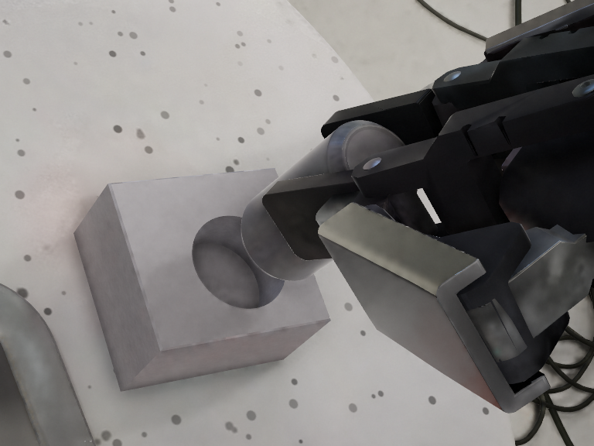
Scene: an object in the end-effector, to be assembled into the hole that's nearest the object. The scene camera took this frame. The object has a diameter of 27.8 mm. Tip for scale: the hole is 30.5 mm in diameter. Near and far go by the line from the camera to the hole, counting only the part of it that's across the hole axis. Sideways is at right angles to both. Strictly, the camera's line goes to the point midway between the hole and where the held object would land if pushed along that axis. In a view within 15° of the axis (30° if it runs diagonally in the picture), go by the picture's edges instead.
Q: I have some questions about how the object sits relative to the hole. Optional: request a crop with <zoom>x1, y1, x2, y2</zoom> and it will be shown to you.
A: <zoom>160, 140, 370, 350</zoom>
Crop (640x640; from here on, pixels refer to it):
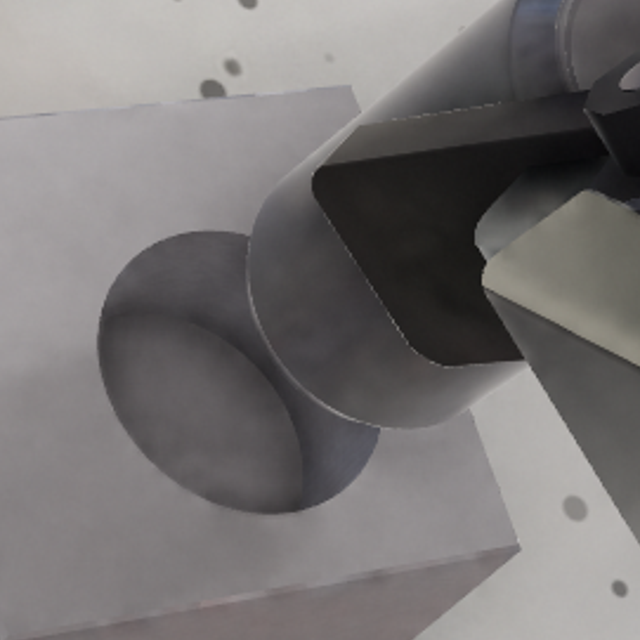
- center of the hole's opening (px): [242, 369]
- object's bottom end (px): [357, 306]
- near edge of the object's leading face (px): [282, 382]
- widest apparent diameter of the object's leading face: 262 px
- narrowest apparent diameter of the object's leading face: 208 px
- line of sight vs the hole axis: 36 deg
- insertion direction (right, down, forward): [-0.45, 0.45, 0.77]
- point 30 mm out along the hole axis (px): [379, 229]
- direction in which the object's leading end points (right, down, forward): [-0.49, 0.37, 0.79]
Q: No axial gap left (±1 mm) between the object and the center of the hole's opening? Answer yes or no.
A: no
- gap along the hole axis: 1.45 cm
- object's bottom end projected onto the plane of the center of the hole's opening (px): [293, 370]
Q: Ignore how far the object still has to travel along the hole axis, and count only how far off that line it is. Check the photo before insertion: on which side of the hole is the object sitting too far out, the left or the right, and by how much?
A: The right, 3.6 mm
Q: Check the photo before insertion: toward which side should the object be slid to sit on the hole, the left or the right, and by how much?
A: The left, 3.6 mm
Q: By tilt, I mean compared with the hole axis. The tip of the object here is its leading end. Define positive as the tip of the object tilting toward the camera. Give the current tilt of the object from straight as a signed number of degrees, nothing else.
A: -2
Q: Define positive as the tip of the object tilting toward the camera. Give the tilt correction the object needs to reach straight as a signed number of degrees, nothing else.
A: 2
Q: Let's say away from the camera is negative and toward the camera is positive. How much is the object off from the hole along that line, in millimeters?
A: -4.2 mm
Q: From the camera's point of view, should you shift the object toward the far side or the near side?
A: The near side
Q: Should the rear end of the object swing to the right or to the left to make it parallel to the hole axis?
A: left
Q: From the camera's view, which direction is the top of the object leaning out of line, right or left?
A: Right
